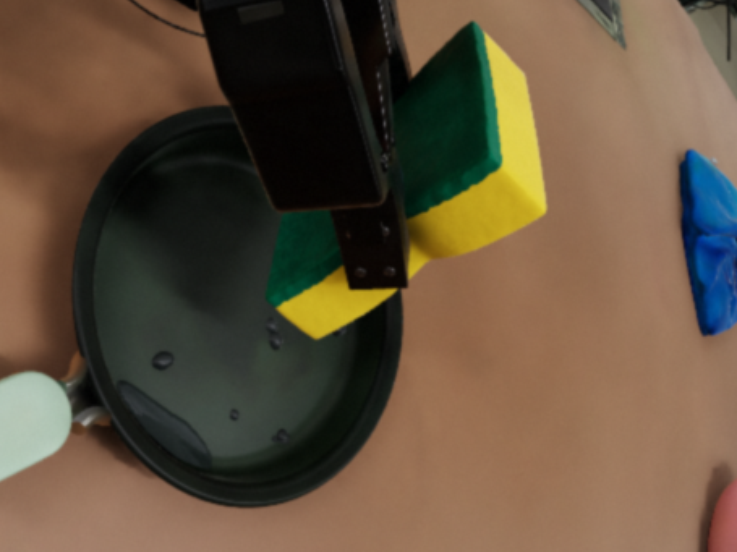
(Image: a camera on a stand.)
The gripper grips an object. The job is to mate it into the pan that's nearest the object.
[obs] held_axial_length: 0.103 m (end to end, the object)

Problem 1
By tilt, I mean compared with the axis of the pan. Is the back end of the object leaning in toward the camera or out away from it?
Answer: away
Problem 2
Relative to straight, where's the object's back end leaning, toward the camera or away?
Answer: It's leaning away from the camera.
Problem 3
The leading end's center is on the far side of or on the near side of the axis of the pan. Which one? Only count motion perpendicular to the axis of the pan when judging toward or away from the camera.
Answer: Far side
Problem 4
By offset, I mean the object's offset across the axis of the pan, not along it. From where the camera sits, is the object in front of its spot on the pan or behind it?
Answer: behind
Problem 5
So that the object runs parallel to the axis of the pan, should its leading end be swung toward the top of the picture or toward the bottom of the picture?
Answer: Up
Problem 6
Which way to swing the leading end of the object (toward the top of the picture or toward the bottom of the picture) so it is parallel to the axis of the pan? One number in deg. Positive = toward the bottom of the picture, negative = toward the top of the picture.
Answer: -9
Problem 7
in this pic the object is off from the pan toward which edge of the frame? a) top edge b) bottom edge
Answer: a
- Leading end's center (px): [304, 245]
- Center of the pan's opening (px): [265, 298]
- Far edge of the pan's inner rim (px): [385, 253]
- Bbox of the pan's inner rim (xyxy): [88, 119, 394, 493]
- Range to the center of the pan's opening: 29.0 cm
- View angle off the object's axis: 52 degrees
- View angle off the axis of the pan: 38 degrees
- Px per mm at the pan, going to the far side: 2.0
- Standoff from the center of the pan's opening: 18.7 mm
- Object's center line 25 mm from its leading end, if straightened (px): [346, 228]
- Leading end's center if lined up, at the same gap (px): [294, 290]
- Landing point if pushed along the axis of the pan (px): [275, 256]
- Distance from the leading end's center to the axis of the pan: 19.2 mm
